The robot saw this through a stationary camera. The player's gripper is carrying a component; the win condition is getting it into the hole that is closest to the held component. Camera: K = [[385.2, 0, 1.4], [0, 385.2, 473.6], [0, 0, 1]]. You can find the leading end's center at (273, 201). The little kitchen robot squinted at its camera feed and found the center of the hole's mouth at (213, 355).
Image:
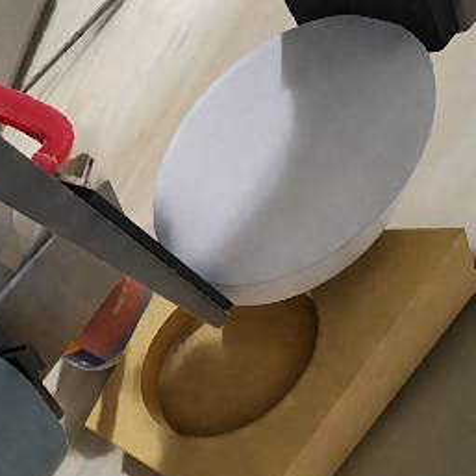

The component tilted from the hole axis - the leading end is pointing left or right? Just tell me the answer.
Left

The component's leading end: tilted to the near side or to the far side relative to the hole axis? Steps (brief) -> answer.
Leading end at (273, 201)
10 mm back along its center line: (271, 182)
If it were straight, that would be at (257, 177)
The difference has a component of 11.3 px to the near side
At about 2.75 px/mm, that's 11.3 / 2.75 = 4.1 mm
Its rear end leans asin(4.1 / 10) = 24° that way, so its leading end points to the far side
Final answer: Far side

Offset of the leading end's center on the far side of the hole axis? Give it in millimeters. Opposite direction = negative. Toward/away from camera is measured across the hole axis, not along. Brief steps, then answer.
Leading end at (273, 201), hole at (213, 355)
Gap along the axis ≈ 15.7 mm
Pushed straight in, it lands at (296, 232)
Its miss has a component of 38.5 px to the far side
Scale that way ≈ 2.55 px/mm
Offset = 38.5 / 2.55 = 15.1 mm
Final answer: 15.1

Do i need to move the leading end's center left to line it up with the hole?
Yes
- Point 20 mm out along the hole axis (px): (179, 331)
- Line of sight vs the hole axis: 37°
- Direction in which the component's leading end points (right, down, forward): [0.61, -0.11, 0.79]
